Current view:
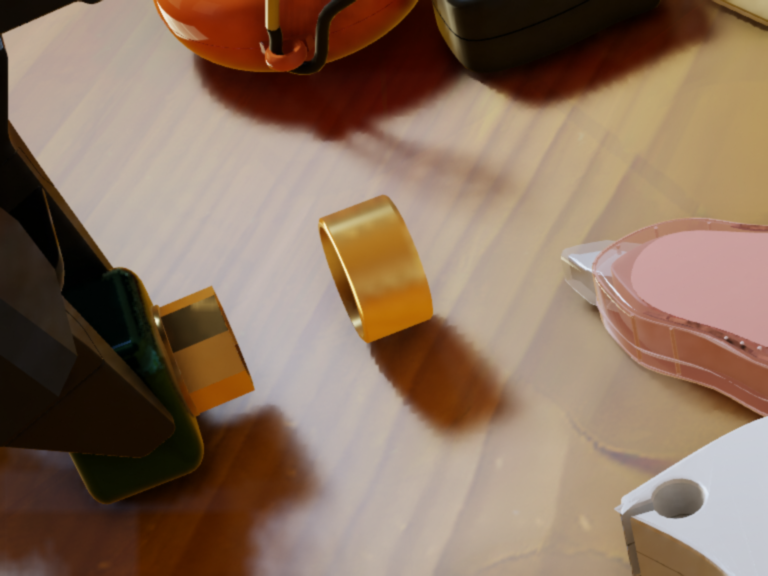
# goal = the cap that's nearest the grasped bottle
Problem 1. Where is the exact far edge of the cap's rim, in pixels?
[335, 284]
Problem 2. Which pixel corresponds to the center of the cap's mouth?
[341, 281]
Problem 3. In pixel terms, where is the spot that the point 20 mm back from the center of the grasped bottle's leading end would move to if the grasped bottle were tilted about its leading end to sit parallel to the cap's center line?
[150, 369]
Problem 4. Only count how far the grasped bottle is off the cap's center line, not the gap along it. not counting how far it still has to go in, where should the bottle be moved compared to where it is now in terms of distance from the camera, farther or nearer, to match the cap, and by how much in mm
farther, 4 mm
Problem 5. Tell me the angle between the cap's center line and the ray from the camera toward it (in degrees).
84°
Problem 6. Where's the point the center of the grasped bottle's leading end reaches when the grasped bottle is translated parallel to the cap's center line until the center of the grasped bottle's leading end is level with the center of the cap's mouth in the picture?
[348, 293]
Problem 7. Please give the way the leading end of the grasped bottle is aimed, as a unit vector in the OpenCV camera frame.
[0.93, -0.36, 0.05]
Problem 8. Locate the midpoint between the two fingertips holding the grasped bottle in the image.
[136, 376]
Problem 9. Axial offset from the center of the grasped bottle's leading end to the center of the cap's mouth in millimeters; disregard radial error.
27 mm
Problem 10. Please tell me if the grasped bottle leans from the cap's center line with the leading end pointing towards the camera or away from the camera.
towards
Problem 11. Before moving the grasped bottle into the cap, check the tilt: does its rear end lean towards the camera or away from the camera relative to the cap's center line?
away
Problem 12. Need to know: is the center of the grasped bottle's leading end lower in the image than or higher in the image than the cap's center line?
lower
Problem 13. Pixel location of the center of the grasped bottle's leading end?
[234, 337]
